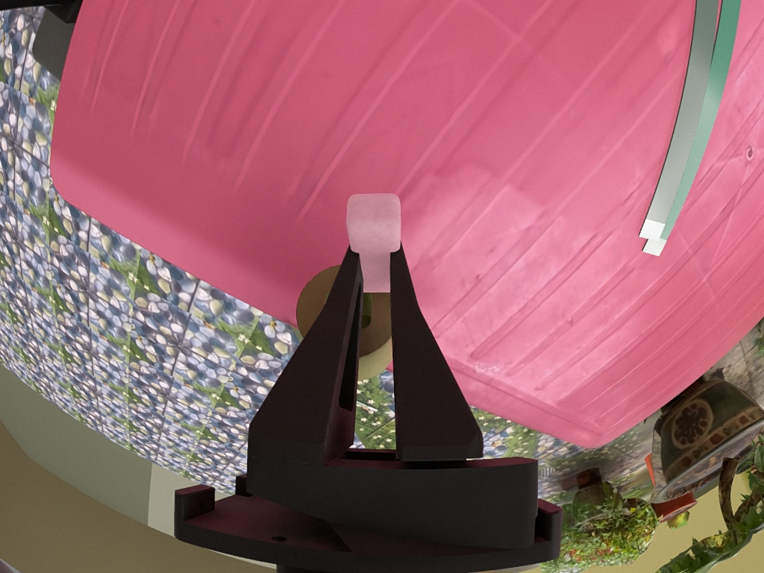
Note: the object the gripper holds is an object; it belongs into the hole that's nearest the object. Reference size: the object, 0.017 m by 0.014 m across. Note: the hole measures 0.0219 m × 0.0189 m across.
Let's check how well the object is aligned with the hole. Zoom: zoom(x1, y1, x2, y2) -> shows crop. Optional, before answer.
zoom(300, 200, 480, 380)
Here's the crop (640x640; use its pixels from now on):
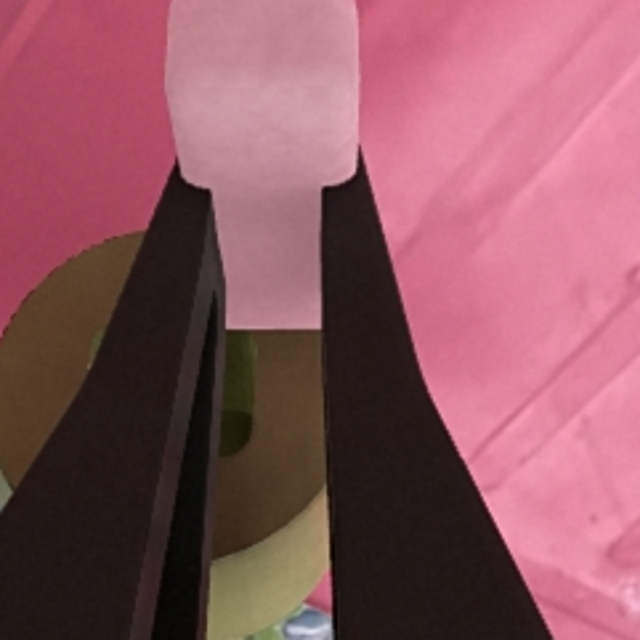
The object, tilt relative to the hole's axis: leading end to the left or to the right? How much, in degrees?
1° right
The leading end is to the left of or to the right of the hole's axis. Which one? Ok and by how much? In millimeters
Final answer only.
15.1 mm right
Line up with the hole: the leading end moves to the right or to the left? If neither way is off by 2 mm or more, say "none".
Left
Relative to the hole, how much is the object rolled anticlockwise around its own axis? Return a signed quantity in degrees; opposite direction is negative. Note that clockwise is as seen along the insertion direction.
2
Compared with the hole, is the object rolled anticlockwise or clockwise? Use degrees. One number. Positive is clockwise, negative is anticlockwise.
-2
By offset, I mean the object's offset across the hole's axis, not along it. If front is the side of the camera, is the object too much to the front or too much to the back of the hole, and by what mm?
Too much to the back, 5.1 mm.
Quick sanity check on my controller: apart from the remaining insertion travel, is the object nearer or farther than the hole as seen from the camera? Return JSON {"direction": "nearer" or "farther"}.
{"direction": "farther"}
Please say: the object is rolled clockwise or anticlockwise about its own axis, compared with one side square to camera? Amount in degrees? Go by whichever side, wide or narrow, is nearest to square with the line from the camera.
4° clockwise
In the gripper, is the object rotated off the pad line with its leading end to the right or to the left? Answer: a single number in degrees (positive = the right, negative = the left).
0
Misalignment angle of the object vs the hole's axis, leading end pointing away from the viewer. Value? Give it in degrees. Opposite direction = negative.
1
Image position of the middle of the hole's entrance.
[170, 386]
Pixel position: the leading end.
[279, 284]
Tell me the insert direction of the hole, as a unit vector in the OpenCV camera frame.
[0.00, 0.46, 0.89]
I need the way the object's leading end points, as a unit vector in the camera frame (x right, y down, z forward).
[0.03, 0.43, 0.90]
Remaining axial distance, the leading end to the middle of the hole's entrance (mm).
14.8 mm
